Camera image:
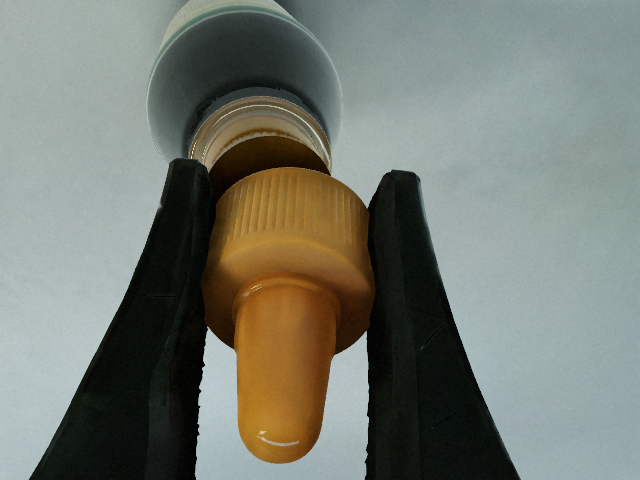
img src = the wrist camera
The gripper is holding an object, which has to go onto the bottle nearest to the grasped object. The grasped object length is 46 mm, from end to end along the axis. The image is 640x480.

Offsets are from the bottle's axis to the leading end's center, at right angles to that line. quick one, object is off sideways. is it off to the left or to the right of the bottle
to the right
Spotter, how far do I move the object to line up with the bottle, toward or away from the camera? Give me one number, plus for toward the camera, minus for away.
+6 mm
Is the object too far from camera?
Yes
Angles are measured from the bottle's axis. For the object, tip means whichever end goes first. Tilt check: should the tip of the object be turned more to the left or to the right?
left
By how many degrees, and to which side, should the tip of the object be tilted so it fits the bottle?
12° to the left
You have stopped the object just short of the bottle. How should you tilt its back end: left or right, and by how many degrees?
Right, 12°
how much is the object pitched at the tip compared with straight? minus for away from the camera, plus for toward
+12°
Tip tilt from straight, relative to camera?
12° toward the camera.
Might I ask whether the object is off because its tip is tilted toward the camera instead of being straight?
Yes
